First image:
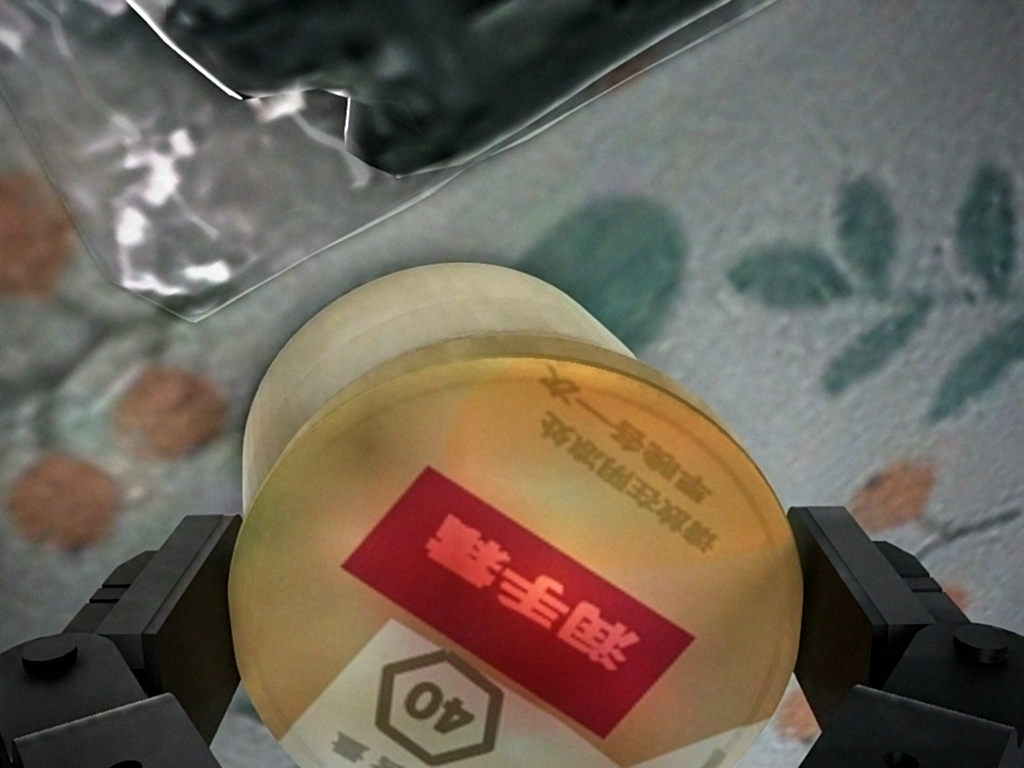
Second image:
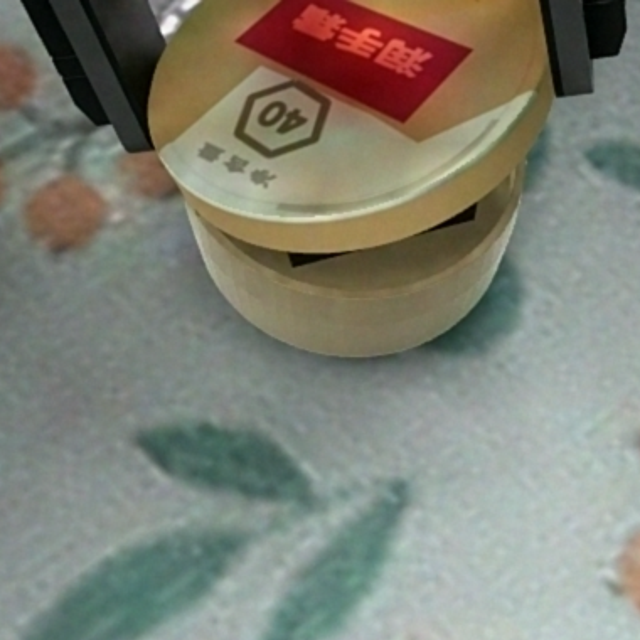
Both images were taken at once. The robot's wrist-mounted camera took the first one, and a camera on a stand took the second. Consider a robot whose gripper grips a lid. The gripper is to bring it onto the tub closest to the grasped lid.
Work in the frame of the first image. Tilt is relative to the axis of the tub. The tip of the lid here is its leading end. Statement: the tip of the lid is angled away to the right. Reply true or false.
true
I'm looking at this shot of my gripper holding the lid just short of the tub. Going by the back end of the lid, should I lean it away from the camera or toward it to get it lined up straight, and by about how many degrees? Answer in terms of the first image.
Away from the camera, 15°
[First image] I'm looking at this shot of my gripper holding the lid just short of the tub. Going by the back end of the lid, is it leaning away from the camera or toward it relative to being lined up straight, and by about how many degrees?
Toward the camera, 15°
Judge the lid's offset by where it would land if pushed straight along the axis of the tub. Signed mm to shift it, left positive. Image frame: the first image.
0.9 mm
